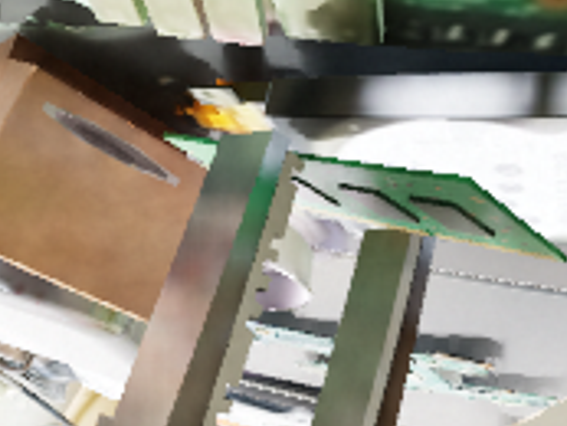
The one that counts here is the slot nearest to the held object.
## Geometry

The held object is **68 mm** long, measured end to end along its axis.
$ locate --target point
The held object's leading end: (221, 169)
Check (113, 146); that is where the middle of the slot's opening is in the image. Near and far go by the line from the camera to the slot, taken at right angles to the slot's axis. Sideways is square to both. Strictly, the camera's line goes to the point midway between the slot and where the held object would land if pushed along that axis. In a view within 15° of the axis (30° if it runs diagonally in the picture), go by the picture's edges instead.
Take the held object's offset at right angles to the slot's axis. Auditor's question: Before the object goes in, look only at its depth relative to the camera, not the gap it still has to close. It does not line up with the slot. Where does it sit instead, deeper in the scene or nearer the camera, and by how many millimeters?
Deeper in the scene, 10 mm
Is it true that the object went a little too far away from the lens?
Yes
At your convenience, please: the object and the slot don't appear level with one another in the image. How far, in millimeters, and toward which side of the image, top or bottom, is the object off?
Toward the top, 3 mm
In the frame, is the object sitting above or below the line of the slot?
Above
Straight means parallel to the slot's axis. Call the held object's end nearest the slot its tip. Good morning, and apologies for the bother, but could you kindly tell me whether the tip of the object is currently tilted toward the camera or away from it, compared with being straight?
Toward
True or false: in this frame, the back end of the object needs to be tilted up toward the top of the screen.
False
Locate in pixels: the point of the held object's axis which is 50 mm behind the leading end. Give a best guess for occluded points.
(422, 206)
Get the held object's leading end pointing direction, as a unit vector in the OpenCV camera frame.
[-0.60, -0.02, 0.80]
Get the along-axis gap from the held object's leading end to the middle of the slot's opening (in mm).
27 mm
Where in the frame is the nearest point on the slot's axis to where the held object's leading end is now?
(173, 170)
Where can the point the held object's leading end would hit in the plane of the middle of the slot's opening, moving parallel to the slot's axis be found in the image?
(156, 146)
